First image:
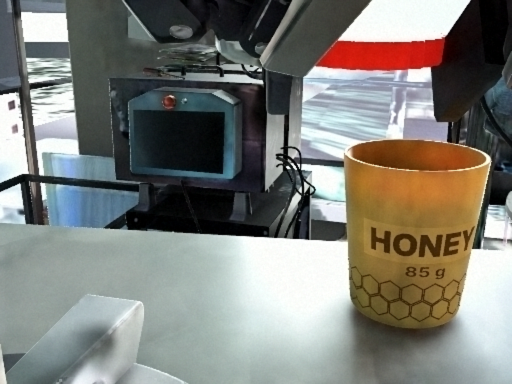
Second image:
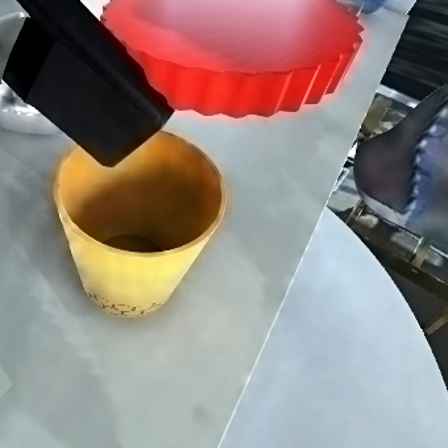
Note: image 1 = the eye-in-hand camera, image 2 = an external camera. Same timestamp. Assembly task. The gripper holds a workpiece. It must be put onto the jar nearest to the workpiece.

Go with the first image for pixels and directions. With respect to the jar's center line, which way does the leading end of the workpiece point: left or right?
left
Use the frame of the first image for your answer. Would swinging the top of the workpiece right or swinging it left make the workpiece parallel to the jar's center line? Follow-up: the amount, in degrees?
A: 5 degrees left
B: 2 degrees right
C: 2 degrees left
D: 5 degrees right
C
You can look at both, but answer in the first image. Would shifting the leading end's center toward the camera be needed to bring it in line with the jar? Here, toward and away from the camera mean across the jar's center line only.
yes
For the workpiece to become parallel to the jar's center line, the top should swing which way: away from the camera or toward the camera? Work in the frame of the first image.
away
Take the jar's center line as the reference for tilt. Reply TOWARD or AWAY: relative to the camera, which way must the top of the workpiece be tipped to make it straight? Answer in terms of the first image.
AWAY
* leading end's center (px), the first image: x=359, y=57
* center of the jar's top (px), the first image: x=414, y=152
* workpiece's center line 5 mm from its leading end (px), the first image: x=361, y=40
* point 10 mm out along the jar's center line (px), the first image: x=417, y=121
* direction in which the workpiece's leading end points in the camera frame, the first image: [-0.01, 0.92, 0.38]
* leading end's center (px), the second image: x=218, y=49
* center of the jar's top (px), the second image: x=141, y=180
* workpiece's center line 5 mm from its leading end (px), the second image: x=223, y=25
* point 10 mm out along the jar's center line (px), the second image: x=144, y=152
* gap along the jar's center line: 29.3 mm
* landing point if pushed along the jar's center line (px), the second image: x=190, y=150
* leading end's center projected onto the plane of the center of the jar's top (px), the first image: x=354, y=147
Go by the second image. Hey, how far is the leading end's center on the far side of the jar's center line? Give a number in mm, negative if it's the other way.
15.5
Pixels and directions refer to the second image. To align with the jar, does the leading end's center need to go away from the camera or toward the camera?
toward
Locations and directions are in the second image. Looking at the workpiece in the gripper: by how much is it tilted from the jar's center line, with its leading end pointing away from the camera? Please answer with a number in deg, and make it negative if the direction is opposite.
-1
